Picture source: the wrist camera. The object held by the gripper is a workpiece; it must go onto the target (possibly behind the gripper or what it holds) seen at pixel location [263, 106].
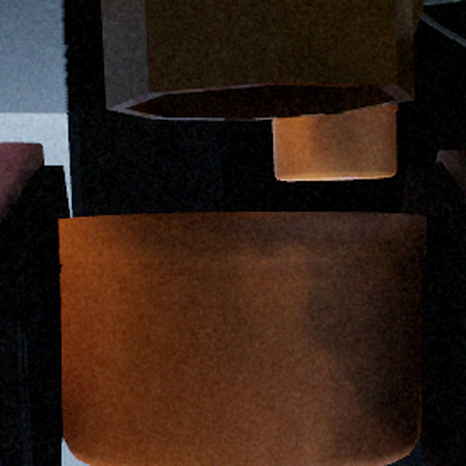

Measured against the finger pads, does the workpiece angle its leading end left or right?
Left
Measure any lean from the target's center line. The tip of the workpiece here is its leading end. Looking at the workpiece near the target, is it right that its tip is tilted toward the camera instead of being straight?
No
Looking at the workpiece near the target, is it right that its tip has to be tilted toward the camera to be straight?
Yes
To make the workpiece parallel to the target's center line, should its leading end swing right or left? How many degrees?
Left, 1°
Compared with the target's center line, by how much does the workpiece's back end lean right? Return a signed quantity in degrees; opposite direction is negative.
-1
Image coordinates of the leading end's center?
(239, 220)
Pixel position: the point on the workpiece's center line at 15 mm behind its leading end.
(241, 397)
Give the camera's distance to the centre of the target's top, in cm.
7.6 cm
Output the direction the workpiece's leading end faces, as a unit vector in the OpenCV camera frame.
[-0.01, -1.00, -0.03]
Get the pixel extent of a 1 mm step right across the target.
12.0
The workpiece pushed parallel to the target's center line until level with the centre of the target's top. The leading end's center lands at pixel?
(235, 107)
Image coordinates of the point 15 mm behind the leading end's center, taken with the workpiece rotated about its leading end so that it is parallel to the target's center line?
(245, 395)
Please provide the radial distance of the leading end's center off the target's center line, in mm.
2.3 mm
